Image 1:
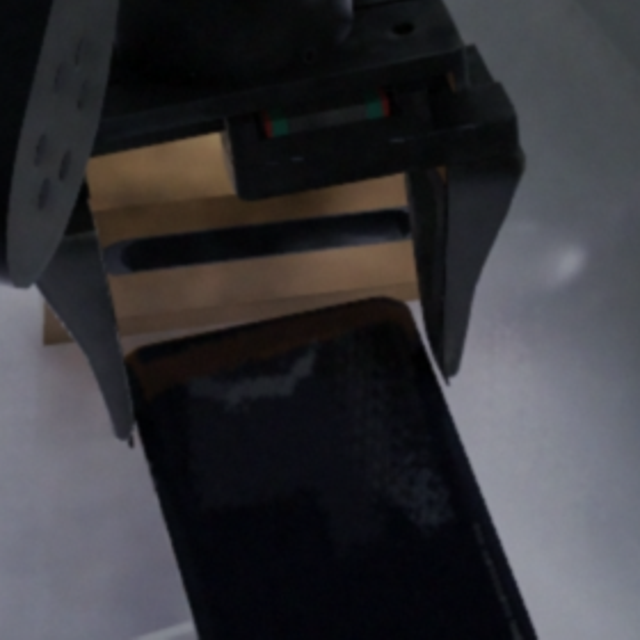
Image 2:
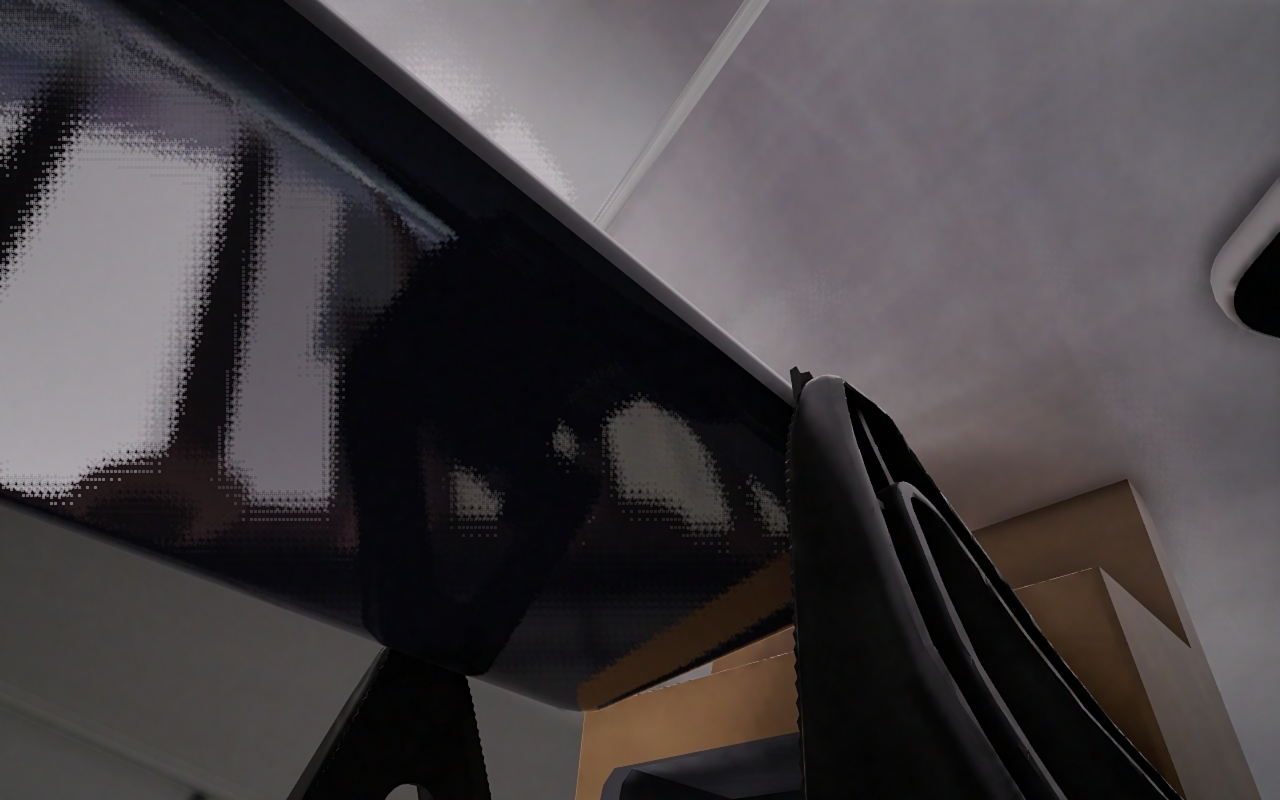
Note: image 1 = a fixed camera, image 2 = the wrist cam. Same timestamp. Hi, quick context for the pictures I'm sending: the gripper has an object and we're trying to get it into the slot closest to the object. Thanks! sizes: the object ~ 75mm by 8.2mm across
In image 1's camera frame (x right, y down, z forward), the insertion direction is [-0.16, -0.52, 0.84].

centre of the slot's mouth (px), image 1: (268, 239)
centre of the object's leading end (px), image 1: (260, 327)
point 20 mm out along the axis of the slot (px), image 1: (284, 282)
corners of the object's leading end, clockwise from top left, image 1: (126, 344), (389, 289), (392, 310), (129, 365)
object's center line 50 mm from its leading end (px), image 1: (299, 441)
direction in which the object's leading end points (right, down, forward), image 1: [-0.15, -0.53, 0.83]
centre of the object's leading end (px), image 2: (738, 635)
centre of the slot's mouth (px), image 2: (782, 771)
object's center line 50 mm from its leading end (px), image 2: (465, 496)
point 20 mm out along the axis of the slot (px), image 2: (694, 740)
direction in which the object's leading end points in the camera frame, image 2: [0.72, 0.49, 0.50]
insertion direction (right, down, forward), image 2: [0.72, 0.48, 0.50]
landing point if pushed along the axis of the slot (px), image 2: (804, 667)
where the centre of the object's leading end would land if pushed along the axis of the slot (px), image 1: (247, 291)

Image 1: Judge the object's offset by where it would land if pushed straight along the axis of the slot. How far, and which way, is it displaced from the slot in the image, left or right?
9.6 mm left

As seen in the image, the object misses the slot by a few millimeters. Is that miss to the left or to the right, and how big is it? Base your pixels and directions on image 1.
To the left, 9.6 mm

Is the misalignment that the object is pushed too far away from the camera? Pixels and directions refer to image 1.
Yes

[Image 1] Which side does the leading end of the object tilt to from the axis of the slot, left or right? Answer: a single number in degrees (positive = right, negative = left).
1

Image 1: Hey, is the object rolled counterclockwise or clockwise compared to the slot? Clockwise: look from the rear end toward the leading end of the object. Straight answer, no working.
counterclockwise

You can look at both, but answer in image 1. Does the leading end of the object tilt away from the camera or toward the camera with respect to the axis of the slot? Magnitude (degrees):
toward, 1 degree

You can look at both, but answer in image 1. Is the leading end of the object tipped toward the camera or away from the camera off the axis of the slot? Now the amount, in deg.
toward, 1 degree
